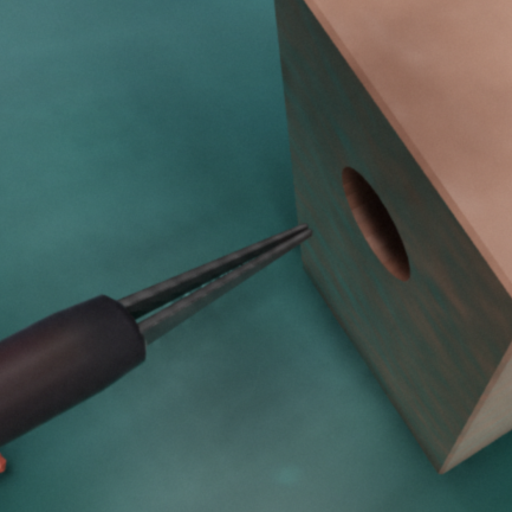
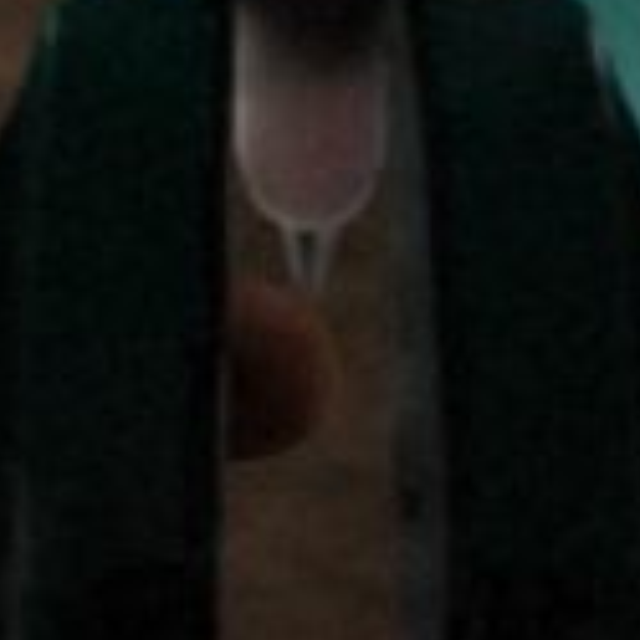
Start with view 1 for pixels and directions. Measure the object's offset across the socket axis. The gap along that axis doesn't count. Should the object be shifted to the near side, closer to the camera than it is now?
Yes

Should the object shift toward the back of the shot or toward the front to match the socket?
Toward the front

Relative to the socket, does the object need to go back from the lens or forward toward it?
Forward toward the lens, 5 mm.

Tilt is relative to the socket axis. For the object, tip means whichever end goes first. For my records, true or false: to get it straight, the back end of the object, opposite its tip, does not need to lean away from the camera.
False

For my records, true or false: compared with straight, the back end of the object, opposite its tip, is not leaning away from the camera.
True

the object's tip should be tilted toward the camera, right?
yes

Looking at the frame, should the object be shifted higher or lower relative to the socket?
Lower

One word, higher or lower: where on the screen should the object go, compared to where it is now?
lower

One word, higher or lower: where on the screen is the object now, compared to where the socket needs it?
higher
